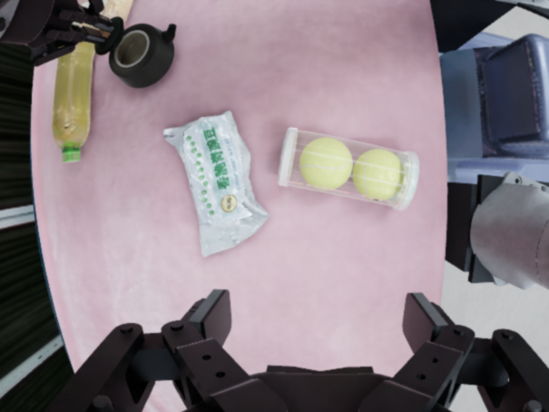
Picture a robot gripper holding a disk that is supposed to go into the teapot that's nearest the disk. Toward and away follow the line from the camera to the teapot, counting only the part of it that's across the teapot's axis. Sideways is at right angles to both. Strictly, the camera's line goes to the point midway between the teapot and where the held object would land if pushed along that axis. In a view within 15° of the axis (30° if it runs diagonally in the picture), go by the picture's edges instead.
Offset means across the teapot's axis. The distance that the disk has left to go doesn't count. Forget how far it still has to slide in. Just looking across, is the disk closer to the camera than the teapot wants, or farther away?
farther away
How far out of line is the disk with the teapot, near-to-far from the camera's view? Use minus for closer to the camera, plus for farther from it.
+34 mm
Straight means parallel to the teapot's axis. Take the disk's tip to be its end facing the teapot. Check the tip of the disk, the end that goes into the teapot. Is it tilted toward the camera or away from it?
Toward the camera
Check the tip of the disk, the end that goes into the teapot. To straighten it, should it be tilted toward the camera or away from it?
Away from it
